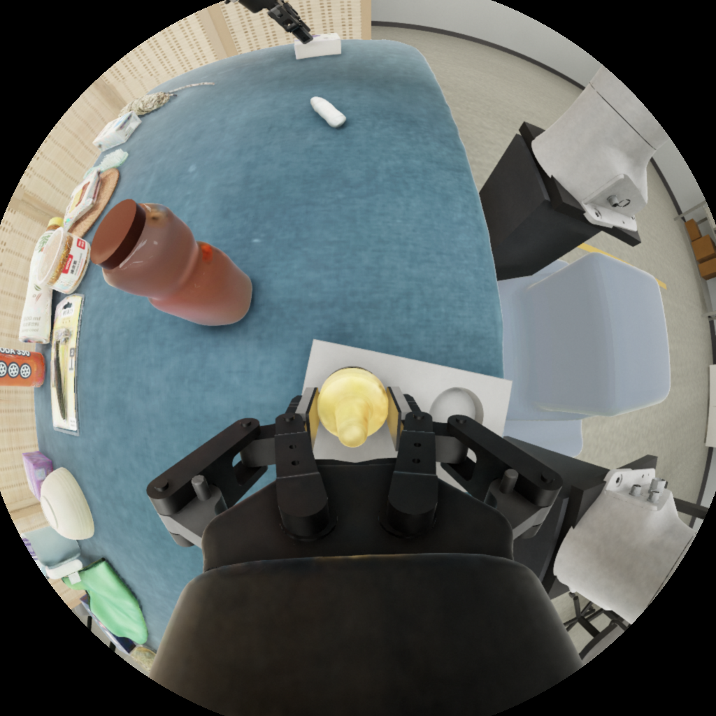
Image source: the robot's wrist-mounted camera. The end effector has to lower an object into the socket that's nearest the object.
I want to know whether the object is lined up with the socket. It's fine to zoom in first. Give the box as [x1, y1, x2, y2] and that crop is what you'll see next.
[310, 360, 420, 470]
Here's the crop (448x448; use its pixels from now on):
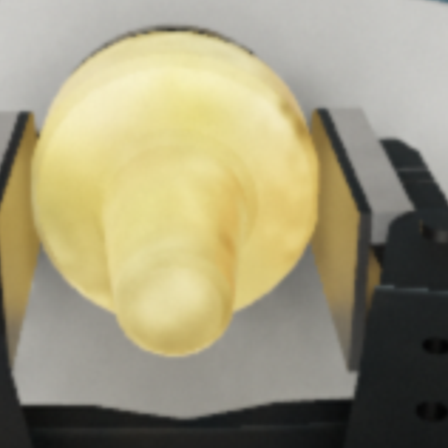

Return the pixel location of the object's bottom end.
[174, 163]

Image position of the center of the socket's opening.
[172, 157]

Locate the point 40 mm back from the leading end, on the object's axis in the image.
[176, 277]

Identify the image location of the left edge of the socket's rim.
[40, 156]

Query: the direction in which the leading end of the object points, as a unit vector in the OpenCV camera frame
[-0.02, -0.18, 0.98]

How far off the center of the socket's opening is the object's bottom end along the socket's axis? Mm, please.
Unclear from nearly end-on: about 0 to 17 mm. A look from the side would settle it.

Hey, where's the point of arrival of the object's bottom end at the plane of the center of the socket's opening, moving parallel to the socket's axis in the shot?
[175, 158]

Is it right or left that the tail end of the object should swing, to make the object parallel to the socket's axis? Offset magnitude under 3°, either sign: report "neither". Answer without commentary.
neither

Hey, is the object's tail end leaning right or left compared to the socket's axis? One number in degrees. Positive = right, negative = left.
+1

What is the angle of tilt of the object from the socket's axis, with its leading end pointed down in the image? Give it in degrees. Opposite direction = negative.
-15

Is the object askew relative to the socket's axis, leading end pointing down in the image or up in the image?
Up

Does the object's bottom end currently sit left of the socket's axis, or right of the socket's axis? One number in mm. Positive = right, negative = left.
+0.4

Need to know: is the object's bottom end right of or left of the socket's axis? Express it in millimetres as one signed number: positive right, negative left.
+0.4

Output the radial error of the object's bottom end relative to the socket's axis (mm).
0.4 mm

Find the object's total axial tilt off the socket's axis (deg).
15°
